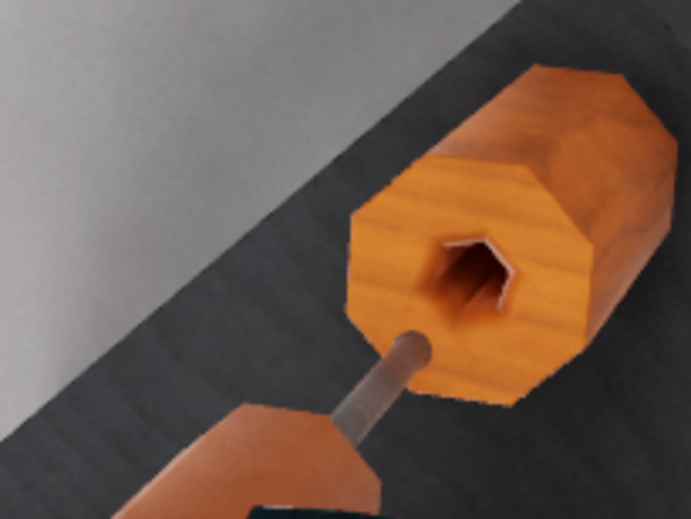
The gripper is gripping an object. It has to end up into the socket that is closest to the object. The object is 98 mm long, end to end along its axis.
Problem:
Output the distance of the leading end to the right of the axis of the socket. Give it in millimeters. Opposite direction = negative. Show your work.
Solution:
Leading end at (415, 346), socket at (467, 281)
Gap along the axis ≈ 6.9 mm
Pushed straight in, it lands at (435, 324)
Its miss has a component of 31.3 px to the left
Scale that way ≈ 11.02 px/mm
Offset = 31.3 / 11.02 = 2.8 mm
Answer: -2.8

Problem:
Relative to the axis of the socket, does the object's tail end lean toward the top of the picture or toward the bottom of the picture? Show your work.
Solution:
Leading end at (415, 346)
30 mm back along its center line: (338, 436)
If it were straight, that would be at (312, 457)
The difference has a component of 22.7 px toward the top of the picture
At about 12.64 px/mm, that's 22.7 / 12.64 = 1.8 mm
Its tail end leans asin(1.8 / 30) = 3° that way, so its leading end points toward the bottom of the picture
Answer: Up

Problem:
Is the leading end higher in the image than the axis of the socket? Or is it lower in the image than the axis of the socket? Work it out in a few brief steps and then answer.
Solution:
Leading end at (415, 346), socket at (467, 281)
Gap along the axis ≈ 6.9 mm
Pushed straight in, it lands at (435, 324)
Its miss has a component of 46.1 px toward the bottom of the picture
Scale that way ≈ 10.91 px/mm
Offset = 46.1 / 10.91 = 4.2 mm
Answer: Lower
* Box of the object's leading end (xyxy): [395, 326, 435, 366]
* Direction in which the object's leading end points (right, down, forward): [0.20, -0.19, 0.96]
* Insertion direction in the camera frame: [0.27, -0.25, 0.93]
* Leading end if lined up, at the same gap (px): (448, 301)
